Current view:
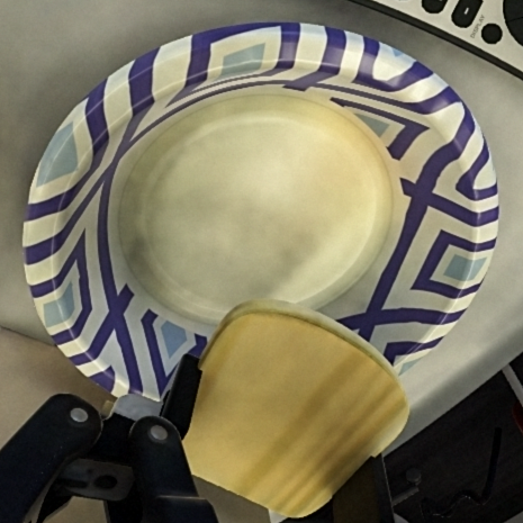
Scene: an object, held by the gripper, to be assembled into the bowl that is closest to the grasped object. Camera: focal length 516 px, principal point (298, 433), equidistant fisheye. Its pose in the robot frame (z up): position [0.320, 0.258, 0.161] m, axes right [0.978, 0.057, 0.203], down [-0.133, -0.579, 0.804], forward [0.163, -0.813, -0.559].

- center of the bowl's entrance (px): (274, 278)
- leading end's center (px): (284, 408)
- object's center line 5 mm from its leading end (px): (284, 418)
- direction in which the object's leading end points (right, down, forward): [-0.01, -0.62, 0.78]
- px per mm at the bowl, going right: 3.3
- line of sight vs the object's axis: 36°
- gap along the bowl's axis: 23 mm
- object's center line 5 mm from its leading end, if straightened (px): (287, 421)
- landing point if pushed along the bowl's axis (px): (271, 357)
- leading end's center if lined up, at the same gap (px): (289, 330)
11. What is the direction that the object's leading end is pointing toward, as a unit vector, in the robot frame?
[0.20, -0.28, -0.94]
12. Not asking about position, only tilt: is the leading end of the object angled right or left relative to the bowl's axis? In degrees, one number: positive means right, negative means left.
8
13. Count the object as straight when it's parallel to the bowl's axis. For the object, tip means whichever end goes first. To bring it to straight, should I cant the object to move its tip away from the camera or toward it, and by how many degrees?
Tip toward the camera, 18°
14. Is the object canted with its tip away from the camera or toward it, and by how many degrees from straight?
Tip away from the camera, 18°
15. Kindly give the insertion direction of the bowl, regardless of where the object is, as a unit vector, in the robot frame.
[0.00, 0.00, -1.00]
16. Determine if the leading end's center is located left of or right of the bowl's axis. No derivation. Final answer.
left
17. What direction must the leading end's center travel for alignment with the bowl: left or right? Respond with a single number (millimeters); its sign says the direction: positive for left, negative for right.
-7
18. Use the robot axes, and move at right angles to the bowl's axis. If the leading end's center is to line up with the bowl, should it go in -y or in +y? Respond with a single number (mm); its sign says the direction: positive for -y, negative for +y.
-35
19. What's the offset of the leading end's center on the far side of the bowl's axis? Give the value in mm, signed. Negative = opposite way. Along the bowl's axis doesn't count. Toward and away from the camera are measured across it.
34
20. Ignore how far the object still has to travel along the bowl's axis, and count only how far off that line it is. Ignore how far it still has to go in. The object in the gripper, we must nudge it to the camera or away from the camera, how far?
To the camera, 34 mm.
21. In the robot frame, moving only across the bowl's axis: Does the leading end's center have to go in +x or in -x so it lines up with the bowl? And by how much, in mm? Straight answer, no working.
0 mm
